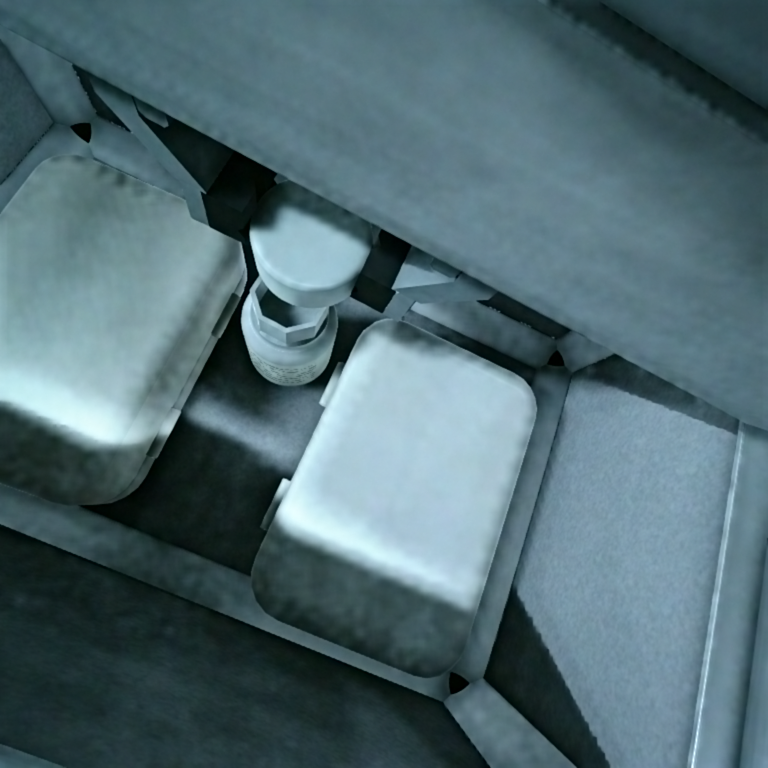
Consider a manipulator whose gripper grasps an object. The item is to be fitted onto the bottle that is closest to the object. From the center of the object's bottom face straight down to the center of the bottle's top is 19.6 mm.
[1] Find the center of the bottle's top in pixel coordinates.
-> [290, 295]
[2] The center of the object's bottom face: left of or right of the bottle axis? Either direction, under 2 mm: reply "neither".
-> Right
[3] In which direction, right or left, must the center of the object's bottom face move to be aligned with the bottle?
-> Left
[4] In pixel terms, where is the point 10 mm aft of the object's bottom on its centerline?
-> [312, 239]
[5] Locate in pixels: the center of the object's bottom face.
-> [311, 256]
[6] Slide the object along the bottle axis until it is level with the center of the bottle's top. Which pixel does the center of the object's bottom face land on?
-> [309, 288]
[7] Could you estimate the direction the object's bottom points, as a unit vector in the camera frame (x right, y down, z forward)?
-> [-0.18, 0.15, 0.97]
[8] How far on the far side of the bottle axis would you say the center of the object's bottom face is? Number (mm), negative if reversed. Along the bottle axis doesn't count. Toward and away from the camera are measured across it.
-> 2.9
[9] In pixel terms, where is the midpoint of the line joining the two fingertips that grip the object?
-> [311, 253]
